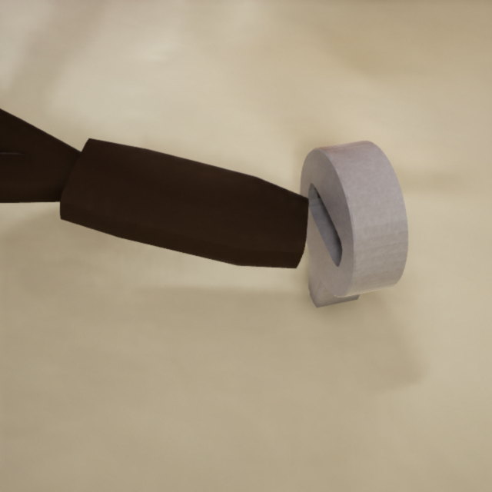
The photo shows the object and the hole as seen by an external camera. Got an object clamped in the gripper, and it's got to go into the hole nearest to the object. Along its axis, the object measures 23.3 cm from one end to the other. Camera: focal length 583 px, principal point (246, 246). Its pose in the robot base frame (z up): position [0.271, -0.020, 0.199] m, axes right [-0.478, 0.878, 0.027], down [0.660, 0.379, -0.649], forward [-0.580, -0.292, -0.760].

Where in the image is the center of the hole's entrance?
(324, 223)
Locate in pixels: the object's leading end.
(303, 232)
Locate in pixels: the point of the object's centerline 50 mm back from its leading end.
(164, 201)
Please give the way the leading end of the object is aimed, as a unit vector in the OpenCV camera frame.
[0.97, 0.21, 0.10]
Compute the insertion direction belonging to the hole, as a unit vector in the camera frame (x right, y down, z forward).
[0.97, -0.17, 0.18]
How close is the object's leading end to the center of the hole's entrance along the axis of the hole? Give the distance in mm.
8.4 mm
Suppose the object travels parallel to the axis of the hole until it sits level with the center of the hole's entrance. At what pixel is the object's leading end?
(325, 228)
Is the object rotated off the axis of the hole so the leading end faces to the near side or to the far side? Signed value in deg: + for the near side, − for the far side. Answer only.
4
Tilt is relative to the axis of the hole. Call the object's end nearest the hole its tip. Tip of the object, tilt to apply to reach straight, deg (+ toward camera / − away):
-4°
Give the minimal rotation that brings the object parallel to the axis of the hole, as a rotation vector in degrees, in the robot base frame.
[8, 8, 20]
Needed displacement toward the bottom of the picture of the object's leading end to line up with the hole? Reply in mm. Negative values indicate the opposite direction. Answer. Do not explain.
-1.8
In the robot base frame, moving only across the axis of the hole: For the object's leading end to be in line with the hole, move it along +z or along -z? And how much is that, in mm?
+z, 0.6 mm
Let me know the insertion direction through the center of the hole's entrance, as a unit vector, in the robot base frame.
[-0.68, 0.73, 0.00]
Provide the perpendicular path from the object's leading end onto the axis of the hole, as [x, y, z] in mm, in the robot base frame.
[-1.3, -1.2, 0.6]
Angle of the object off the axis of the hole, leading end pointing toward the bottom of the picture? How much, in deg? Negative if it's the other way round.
22
